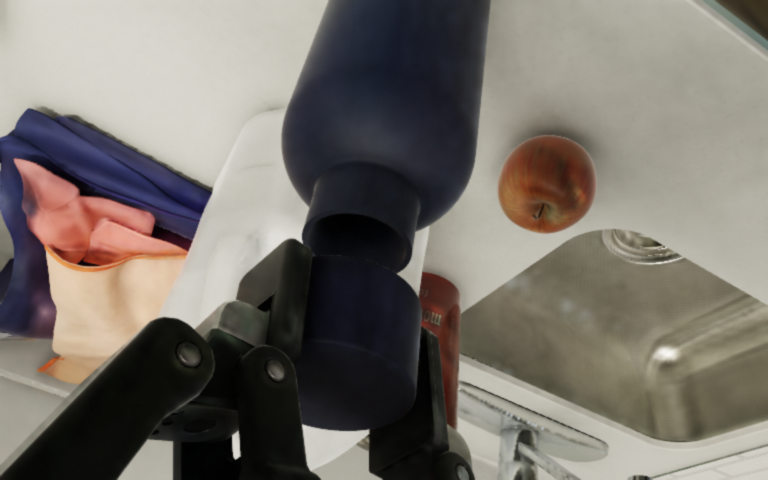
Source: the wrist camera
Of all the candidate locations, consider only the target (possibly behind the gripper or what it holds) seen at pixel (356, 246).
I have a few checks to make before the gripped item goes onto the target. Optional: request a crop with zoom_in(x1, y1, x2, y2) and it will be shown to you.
zoom_in(160, 50, 590, 480)
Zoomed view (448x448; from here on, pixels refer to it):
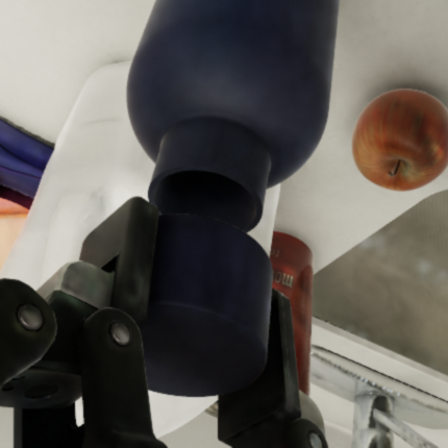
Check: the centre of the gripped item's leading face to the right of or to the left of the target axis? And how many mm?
Right, 0.2 mm
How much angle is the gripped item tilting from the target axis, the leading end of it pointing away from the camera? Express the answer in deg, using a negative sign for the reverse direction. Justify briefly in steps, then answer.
Leading end at (191, 266)
20 mm back along its center line: (179, 332)
If it were straight, that would be at (175, 335)
The difference has a component of 3.3 px nearer to the camera
At about 1.87 px/mm, that's 3.3 / 1.87 = 1.8 mm
Its tail end leans asin(1.8 / 20) = 5° that way, so its leading end points further from the camera
Answer: 5
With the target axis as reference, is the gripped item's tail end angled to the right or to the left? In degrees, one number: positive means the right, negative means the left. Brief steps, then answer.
Leading end at (191, 266)
20 mm back along its center line: (179, 332)
If it were straight, that would be at (175, 335)
The difference has a component of 3.4 px to the right
At about 4.15 px/mm, that's 3.4 / 4.15 = 0.8 mm
Its tail end leans asin(0.8 / 20) = 2° that way, so its leading end points to the left
Answer: 2
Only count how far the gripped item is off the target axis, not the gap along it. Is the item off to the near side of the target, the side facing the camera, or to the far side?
near
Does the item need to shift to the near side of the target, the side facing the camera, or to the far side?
far
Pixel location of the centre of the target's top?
(204, 205)
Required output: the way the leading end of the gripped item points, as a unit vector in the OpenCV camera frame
[0.10, -0.72, 0.68]
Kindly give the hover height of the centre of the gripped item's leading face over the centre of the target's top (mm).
34.3 mm
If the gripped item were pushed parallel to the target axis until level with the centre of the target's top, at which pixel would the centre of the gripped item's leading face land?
(213, 168)
